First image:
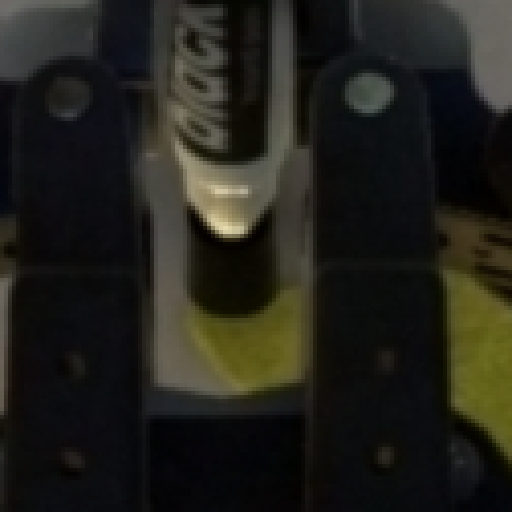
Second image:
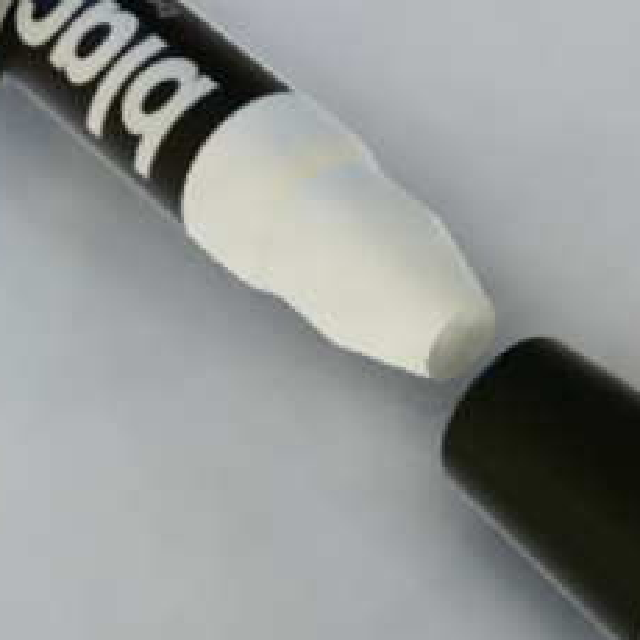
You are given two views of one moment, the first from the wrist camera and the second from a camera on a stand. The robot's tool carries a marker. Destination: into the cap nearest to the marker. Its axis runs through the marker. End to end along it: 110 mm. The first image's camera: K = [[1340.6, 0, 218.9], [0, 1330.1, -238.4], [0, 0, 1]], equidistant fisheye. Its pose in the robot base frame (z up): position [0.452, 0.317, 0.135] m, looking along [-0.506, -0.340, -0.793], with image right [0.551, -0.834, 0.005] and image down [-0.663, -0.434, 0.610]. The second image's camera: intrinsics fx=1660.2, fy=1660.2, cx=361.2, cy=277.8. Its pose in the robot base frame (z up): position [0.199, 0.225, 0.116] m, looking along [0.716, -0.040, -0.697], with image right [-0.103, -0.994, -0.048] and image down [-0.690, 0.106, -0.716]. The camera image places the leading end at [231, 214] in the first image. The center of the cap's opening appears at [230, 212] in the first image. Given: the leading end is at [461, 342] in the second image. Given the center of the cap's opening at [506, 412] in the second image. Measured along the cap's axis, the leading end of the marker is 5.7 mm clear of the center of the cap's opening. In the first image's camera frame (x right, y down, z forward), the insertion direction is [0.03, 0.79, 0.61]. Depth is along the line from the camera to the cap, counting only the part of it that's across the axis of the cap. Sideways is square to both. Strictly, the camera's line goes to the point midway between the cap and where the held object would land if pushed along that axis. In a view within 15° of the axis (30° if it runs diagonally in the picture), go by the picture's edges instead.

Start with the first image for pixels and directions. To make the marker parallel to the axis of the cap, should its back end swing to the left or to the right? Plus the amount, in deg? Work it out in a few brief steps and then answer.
Leading end at [231, 214]
50 mm back along its center line: [229, 28]
If it were straight, that would be at [222, 18]
The difference has a component of 7.0 px to the right
At about 7.33 px/mm, that's 7.0 / 7.33 = 1.0 mm
Its back end leans asin(1.0 / 50) = 1° that way, so its leading end points to the left
=> Left, 1 deg
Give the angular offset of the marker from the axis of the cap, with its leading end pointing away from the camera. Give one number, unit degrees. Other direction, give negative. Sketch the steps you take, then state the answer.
If it were straight, the marker would be seen about 33° from end-on
It's seen about 31° from end-on
Its back end leans 33 - 31 = 2° nearer to the camera, so its leading end points further from the camera
=> 2
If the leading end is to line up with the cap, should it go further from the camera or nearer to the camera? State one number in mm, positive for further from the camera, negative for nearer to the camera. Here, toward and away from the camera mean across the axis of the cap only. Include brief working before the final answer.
The first image: leading end at [231, 214], cap at [230, 212]
The second image: leading end at [461, 342], cap at [506, 412]
Let g be the gap along the axis, d the offset away from the first image's camera, and s the offset to the right in the first image
s ≈ 0.1 mm
In the first image it looks -0.3 mm out along the axis: 0.55 g + 0.84 d = -0.3
In the second image it looks 6.6 mm out along the axis: 0.89 g - 0.38 d - 0.26 s = 6.6
Solving: g = 5.7 mm, d = -4.1 mm
=> 4.1
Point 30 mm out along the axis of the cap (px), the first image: [225, 107]
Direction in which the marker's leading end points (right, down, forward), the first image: [0.01, 0.77, 0.64]
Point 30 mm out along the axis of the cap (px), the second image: [282, 239]
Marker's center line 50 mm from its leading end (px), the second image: [127, 66]
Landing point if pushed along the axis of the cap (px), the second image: [508, 378]
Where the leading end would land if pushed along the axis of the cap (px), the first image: [232, 232]
